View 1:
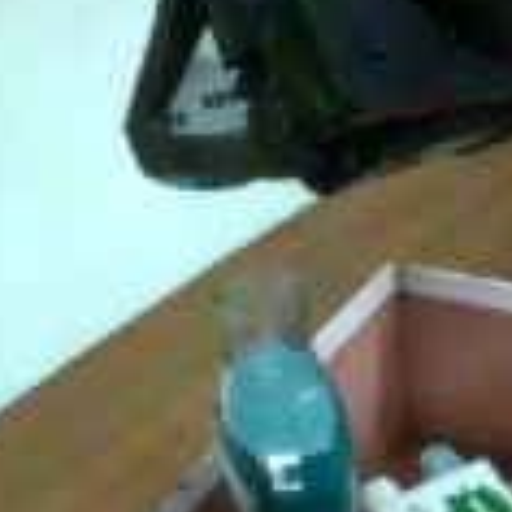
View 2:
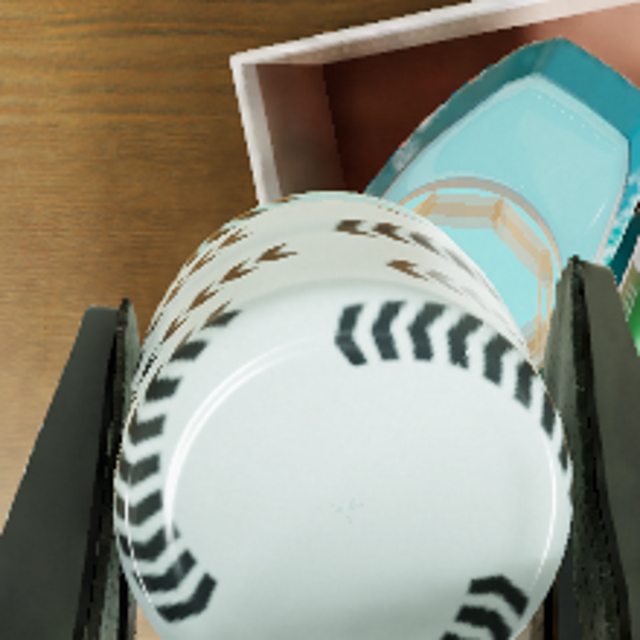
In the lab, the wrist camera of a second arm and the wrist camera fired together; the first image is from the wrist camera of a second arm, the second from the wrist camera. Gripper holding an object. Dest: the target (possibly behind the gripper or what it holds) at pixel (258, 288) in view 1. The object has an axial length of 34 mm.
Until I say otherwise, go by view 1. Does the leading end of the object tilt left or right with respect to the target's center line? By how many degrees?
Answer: 11 degrees left
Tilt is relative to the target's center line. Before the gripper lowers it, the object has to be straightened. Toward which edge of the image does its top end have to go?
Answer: Left
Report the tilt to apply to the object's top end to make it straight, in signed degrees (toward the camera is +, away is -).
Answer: +5°
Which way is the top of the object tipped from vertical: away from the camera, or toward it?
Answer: away
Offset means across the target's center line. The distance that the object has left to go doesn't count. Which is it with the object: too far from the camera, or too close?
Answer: Too close to the camera, 3 mm.
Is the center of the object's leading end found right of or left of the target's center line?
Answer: left
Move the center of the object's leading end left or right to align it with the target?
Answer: right
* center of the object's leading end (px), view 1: (204, 171)
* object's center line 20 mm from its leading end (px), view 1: (207, 97)
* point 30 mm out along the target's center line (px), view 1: (242, 192)
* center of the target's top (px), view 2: (451, 314)
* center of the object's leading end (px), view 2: (328, 360)
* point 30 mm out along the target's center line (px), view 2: (431, 376)
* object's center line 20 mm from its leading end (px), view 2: (338, 437)
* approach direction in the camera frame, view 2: [0.11, -0.07, 0.99]
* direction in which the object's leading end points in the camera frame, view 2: [-0.10, -0.12, 0.99]
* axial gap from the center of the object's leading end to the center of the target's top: 39 mm
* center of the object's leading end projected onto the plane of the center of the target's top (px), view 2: (380, 285)
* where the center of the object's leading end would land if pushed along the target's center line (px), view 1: (227, 299)
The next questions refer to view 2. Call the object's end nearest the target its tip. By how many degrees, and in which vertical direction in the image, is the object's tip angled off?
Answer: 3° up
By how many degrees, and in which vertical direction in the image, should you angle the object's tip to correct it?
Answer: 3° down
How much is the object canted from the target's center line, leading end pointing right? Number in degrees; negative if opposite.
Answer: -12
